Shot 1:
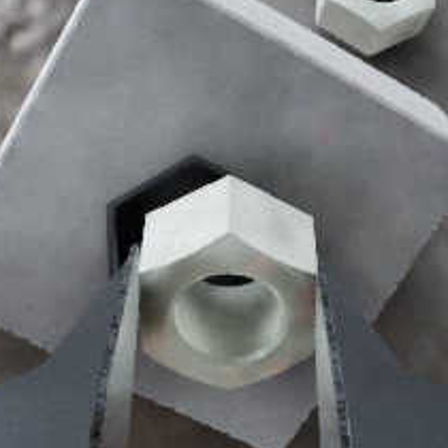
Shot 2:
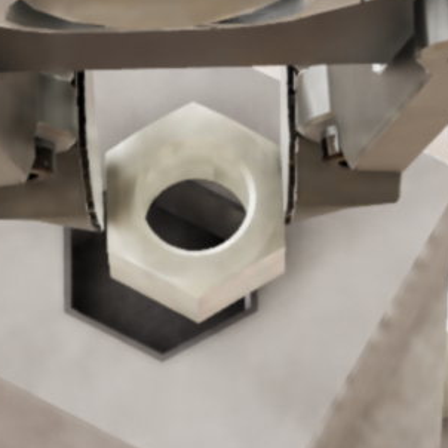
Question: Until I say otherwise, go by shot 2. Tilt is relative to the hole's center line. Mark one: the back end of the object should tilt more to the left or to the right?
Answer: right
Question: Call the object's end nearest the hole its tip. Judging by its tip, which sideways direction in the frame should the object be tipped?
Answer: Left
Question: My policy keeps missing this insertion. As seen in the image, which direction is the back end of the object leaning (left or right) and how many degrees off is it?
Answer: Left, 2 degrees
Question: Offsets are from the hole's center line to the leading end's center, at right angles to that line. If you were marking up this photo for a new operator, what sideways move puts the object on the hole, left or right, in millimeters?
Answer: Left, 3.8 mm
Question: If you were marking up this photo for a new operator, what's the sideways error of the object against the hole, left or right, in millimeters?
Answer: Right, 3.8 mm
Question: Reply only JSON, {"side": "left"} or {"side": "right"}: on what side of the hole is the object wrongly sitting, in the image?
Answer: {"side": "right"}
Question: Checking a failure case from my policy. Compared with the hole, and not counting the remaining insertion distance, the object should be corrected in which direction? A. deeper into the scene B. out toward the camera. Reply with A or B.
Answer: B
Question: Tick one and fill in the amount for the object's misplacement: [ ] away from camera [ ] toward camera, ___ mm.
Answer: Away from camera, 2.4 mm
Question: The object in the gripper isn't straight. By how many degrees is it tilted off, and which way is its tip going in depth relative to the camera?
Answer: 13°, tip away from the camera
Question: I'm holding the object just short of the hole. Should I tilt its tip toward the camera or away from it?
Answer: Toward the camera.
